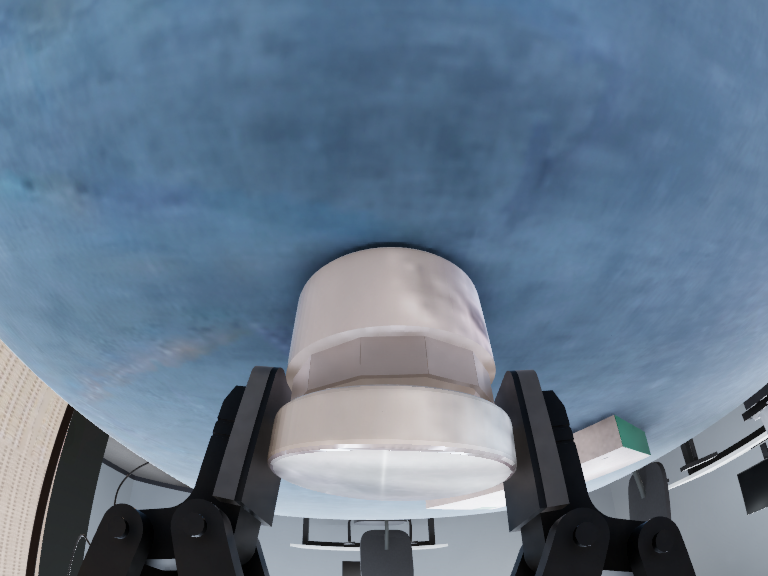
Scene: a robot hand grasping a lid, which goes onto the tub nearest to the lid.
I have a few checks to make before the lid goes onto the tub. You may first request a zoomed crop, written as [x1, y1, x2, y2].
[200, 166, 610, 576]
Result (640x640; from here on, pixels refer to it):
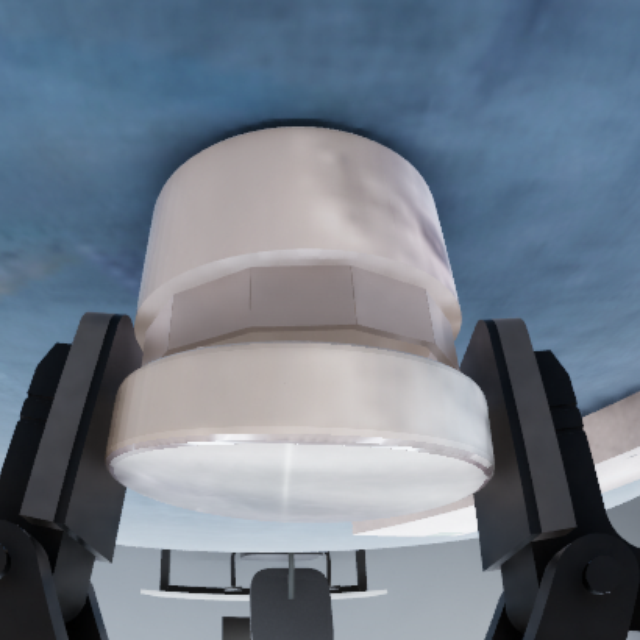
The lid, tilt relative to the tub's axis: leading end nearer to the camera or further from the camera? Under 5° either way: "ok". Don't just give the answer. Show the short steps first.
If it were straight, the lid would be seen about 71° from end-on
It's seen about 71° from end-on
Its back end leans 71 - 71 = 0°
So: ok
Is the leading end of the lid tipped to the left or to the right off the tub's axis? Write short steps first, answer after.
Leading end at [300, 419]
10 mm back along its center line: [299, 479]
If it were straight, that would be at [302, 479]
The difference has a component of 3.5 px to the left
At about 6.58 px/mm, that's 3.5 / 6.58 = 0.5 mm
Its back end leans asin(0.5 / 10) = 3° that way, so its leading end points to the right
So: right
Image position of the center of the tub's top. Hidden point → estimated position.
[300, 398]
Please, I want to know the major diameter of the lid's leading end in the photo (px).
368
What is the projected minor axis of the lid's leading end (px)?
129
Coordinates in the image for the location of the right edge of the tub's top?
[456, 388]
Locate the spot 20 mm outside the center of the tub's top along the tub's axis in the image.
[304, 517]
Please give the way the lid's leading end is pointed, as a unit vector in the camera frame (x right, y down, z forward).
[0.03, -0.74, 0.68]
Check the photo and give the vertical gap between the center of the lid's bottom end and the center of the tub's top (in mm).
4.1
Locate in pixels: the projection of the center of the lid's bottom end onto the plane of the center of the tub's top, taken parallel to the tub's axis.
[300, 396]
